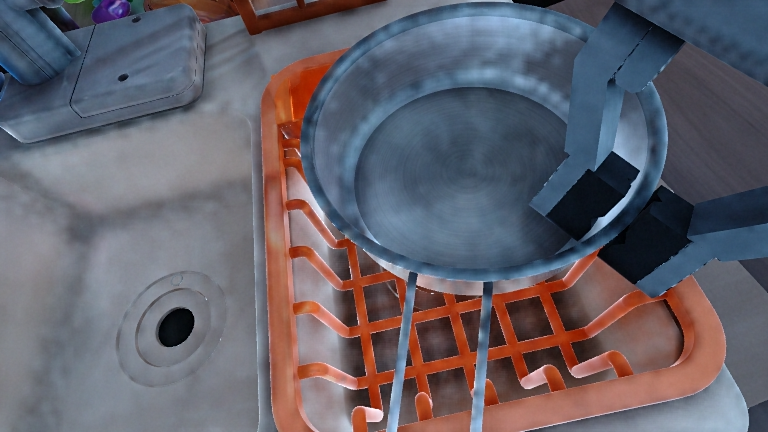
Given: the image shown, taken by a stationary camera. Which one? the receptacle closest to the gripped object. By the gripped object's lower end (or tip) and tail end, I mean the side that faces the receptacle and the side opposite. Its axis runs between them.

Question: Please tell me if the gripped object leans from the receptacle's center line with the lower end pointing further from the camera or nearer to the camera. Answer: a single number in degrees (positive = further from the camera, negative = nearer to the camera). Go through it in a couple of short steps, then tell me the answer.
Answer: If it were straight, the gripped object would be seen about 35° from end-on
It's seen about 35° from end-on
Its tail end leans 35 - 35 = 0°
Answer: 0
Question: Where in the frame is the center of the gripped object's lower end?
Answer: (467, 172)
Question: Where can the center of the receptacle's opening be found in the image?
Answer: (433, 178)
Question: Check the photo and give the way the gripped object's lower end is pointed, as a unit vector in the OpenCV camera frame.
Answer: [0.15, 0.48, 0.87]
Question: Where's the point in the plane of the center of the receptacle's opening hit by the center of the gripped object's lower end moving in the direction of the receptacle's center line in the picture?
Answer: (466, 177)
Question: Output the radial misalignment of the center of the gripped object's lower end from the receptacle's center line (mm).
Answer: 11.4
